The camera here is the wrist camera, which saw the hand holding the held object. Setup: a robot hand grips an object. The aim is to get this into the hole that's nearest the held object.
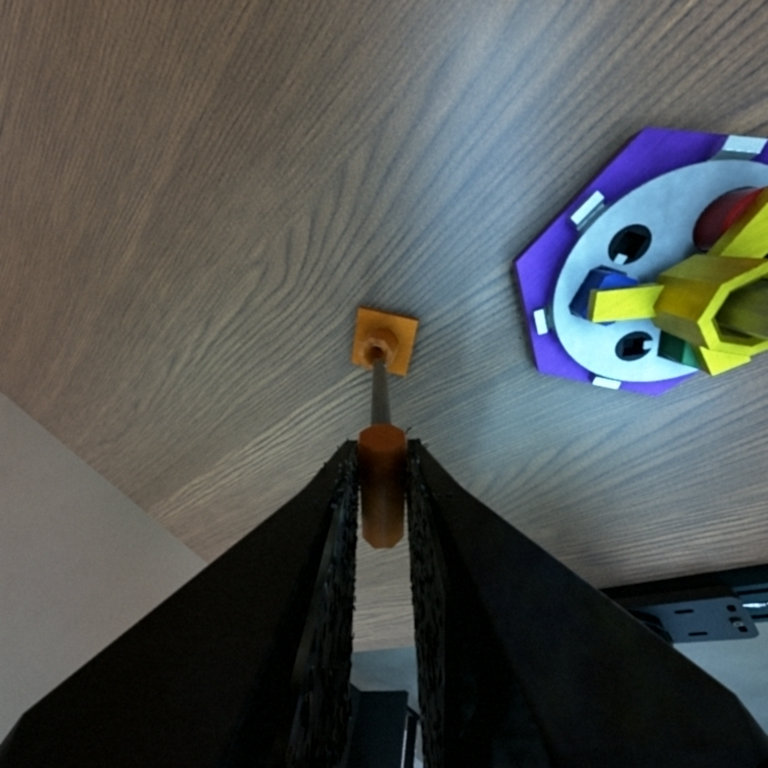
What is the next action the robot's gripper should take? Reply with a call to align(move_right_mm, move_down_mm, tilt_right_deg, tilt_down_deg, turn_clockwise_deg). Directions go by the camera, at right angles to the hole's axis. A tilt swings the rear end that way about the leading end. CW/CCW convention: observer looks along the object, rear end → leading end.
align(-6.6, 0.2, -13, 3, 0)
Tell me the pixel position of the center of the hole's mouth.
(374, 355)
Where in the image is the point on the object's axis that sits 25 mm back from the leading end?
(379, 376)
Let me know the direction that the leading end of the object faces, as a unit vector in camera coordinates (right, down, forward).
[-0.02, -0.41, 0.91]
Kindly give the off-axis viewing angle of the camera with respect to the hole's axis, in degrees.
25.2
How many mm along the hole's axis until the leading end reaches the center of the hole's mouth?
13.1 mm
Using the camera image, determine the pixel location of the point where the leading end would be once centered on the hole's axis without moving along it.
(370, 361)
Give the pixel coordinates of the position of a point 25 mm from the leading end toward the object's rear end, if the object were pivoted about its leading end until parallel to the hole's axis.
(370, 377)
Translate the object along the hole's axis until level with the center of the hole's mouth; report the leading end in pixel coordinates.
(383, 355)
